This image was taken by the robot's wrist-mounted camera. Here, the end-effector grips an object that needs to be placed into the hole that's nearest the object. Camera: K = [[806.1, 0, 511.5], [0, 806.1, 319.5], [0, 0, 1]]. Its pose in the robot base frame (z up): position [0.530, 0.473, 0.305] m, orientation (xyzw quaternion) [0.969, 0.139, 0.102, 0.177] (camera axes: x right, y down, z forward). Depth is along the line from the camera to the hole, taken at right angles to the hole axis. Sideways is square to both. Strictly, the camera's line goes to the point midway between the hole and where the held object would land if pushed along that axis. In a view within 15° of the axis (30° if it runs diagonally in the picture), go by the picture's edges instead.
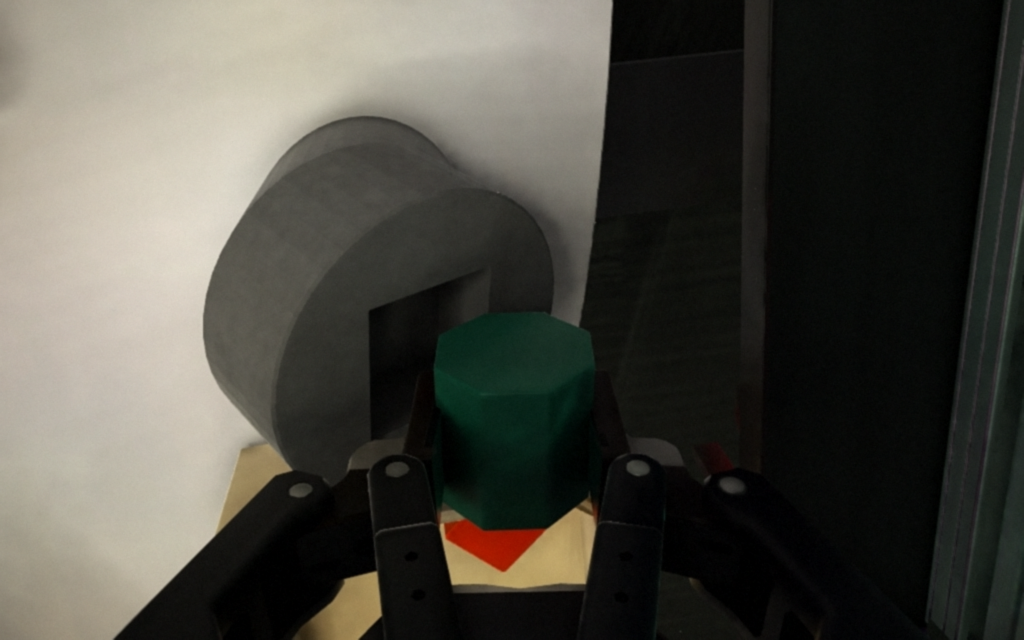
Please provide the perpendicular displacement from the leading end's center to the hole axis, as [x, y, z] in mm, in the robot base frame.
[-1.8, 4.0, 1.3]
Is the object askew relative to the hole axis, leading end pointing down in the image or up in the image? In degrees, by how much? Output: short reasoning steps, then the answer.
Leading end at (464, 389)
30 mm back along its center line: (548, 437)
If it were straight, that would be at (542, 451)
The difference has a component of 14.8 px up in the image
At about 4.2 px/mm, that's 14.8 / 4.2 = 3.5 mm
Its tail end leans asin(3.5 / 30) = 7° that way, so its leading end points down in the image
Answer: Down, 7 degrees
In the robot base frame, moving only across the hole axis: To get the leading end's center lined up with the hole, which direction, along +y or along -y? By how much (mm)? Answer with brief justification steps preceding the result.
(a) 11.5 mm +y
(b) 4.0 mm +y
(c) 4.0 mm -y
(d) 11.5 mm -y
Move down in the image ≈ -2.3 mm, along [-0.41, -0.86, 0.29]
Move farther from the camera ≈ -3.9 mm, along [0.70, -0.51, -0.50]
y: -2.3 × -0.86 + -3.9 × -0.51 = 4.0 mm
Answer: b
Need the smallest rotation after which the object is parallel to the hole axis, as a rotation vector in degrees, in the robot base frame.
[6, -1, -4]
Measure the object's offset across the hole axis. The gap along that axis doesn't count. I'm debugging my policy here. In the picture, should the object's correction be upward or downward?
Upward
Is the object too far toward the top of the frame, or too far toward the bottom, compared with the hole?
Too far toward the bottom
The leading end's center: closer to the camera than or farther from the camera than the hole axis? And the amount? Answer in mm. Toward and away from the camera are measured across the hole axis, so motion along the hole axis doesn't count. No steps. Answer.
Farther, 3.9 mm
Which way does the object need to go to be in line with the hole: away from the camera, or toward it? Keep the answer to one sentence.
It needs to go toward the camera.
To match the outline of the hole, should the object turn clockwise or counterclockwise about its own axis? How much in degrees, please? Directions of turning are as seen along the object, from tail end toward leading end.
Clockwise, 1 degree
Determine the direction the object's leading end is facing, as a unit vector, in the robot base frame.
[-0.59, -0.12, -0.80]
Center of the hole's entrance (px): (431, 353)
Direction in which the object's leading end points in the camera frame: [-0.71, -0.32, 0.62]
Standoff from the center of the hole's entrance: 13.3 mm
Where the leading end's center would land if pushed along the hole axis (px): (433, 365)
